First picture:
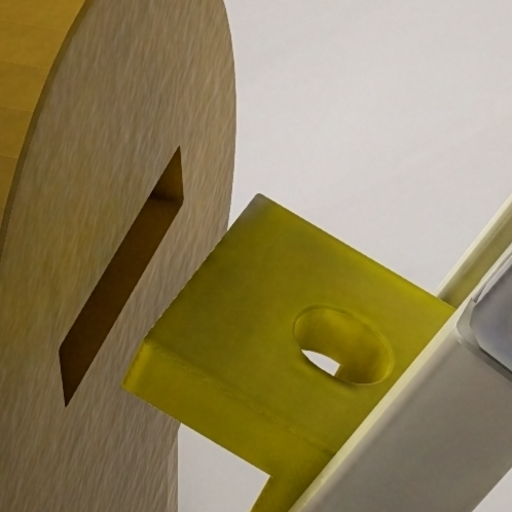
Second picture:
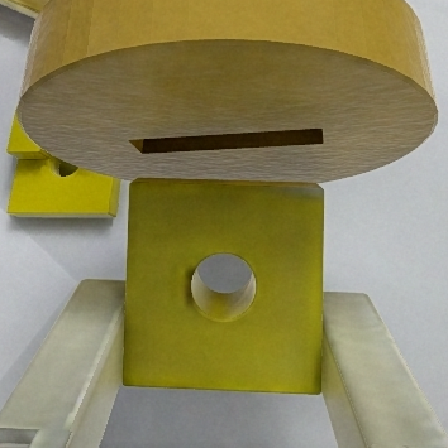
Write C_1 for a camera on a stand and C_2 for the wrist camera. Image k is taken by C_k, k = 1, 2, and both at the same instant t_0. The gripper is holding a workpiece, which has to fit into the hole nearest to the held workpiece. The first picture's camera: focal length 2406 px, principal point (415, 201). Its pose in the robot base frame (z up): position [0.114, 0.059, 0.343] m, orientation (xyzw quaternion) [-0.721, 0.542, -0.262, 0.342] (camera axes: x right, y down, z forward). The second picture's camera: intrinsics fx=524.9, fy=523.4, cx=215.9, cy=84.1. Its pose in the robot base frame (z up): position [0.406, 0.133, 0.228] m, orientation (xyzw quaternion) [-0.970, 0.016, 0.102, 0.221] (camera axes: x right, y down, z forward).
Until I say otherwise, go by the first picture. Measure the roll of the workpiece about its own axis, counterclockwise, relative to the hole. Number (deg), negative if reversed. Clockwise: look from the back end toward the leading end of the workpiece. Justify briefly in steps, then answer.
Across its leading end, its midline runs from (180, 306) to (203, 261)
Matched to the hole, that would run from (182, 303) to (201, 264)
So it's rolled about 10° clockwise
=> -10
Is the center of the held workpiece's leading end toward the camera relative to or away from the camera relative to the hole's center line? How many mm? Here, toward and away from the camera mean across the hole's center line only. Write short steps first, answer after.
The first picture: leading end at (191, 284), hole at (125, 271)
The second picture: leading end at (226, 182), hole at (225, 141)
Let g be the gap along the axis, d the offset away from the first picture's camera, and s the offset downward in the first picture
s ≈ 0.0 mm
In the first picture it looks 10.6 mm out along the axis: 0.95 g + 0.32 d = 10.6
In the second picture it looks 0.2 mm across the axis (right is positive): 0.85 d - 0.53 s = 0.2
Solving: g = 11.1 mm, d = 0.2 mm
=> 0.2 mm away
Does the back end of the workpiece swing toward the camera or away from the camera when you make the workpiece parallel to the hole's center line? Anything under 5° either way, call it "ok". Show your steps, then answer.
If it were straight, the workpiece would be seen about 73° from end-on
It's seen about 85° from end-on
Its back end leans 85 - 73 = 12° away from the camera, so its leading end points toward the camera
=> toward
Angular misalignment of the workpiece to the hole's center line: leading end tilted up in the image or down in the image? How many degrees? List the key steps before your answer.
Leading end at (191, 284)
30 mm back along its center line: (356, 381)
If it were straight, that would be at (374, 320)
The difference has a component of 64.3 px down in the image
At about 6.44 px/mm, that's 64.3 / 6.44 = 10.0 mm
Its back end leans asin(10.0 / 30) = 19° that way, so its leading end points up in the image
=> 19° up
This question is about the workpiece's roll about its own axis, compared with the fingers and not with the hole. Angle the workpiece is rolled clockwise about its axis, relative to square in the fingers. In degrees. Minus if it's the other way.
-1
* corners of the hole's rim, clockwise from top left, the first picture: (180, 143), (184, 201), (65, 409), (58, 349)
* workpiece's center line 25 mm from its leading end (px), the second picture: (223, 278)
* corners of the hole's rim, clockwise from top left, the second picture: (127, 139), (322, 128), (323, 143), (142, 153)
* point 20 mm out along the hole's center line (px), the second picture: (225, 216)
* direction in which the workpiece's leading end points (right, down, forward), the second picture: [0.03, -1.00, 0.05]
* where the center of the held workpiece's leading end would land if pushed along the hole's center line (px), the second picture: (226, 142)
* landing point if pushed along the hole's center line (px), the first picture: (125, 271)
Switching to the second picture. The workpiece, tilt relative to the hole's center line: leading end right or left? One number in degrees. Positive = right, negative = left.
1
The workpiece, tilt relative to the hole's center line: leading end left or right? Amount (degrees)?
1° right
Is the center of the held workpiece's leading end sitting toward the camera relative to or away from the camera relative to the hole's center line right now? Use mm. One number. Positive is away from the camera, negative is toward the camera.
0.1
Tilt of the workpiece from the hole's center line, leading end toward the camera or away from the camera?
toward
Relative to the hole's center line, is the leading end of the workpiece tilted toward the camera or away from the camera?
toward
